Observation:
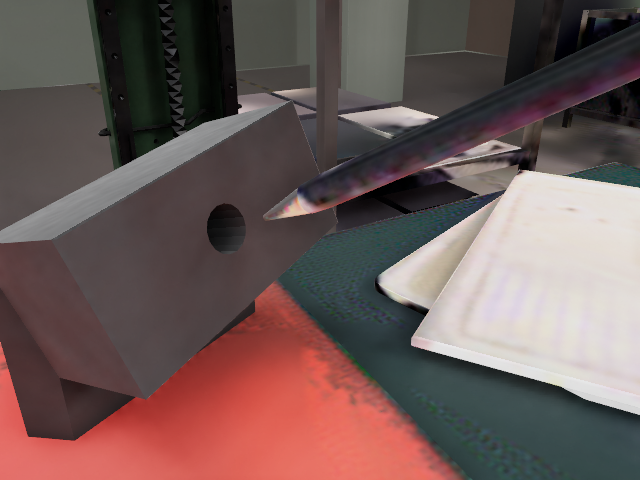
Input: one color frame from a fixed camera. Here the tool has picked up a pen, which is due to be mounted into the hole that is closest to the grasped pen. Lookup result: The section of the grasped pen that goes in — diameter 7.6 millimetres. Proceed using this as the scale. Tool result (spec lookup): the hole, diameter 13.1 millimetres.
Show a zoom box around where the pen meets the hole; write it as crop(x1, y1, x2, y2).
crop(170, 130, 380, 340)
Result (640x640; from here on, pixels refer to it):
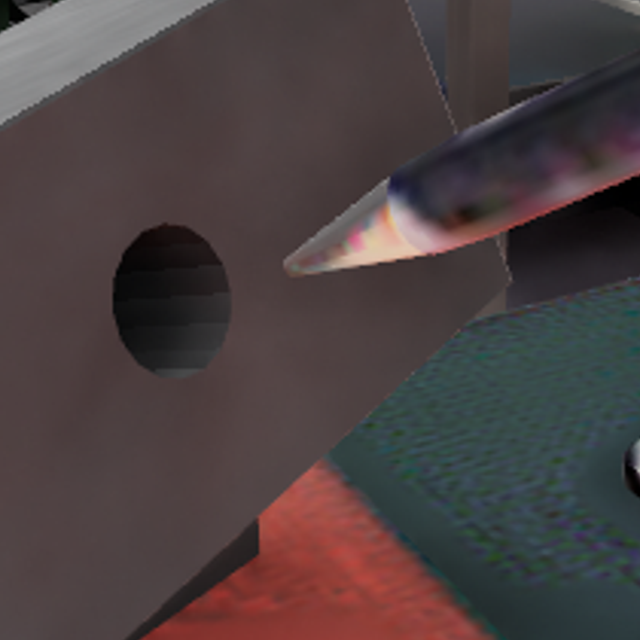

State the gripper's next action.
Swing the pen's tail end 15° toward the bottom of the picture and 3° toward the viewer, pivoting on its leading end. Move the pen 2.1 mm toward the bottom of the picture and 3.2 mm toward the viewer. Then slide it straight in.
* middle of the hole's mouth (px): [173, 301]
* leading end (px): [290, 267]
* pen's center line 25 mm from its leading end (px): [532, 158]
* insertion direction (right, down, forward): [-0.77, 0.03, 0.64]
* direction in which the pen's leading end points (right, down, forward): [-0.76, 0.29, 0.59]

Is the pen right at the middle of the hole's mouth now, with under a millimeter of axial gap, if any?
no
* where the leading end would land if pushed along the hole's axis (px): [200, 274]
